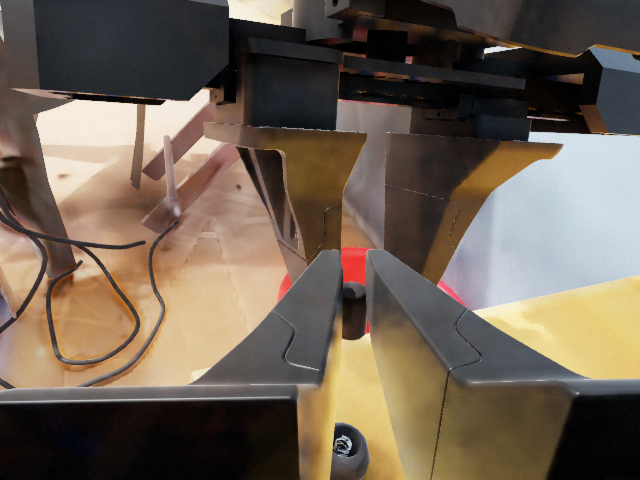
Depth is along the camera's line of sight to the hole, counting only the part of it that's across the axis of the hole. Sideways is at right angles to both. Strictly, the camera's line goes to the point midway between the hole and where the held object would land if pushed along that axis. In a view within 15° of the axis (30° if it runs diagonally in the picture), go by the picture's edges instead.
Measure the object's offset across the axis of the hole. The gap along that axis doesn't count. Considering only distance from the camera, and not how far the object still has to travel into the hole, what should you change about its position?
Move it closer to the camera

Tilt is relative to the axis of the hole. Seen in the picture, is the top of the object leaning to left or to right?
left

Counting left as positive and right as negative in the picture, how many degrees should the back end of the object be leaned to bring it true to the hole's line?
-14°

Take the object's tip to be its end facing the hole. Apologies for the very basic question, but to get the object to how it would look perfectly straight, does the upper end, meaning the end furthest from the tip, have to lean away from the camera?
No

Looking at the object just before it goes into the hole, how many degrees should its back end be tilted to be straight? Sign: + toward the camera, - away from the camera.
+3°

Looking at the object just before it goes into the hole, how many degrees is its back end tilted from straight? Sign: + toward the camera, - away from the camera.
-3°

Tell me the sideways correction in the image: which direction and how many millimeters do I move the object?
Right, 9 mm

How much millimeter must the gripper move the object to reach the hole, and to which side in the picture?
9 mm to the right

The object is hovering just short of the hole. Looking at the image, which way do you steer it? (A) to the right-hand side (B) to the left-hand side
A
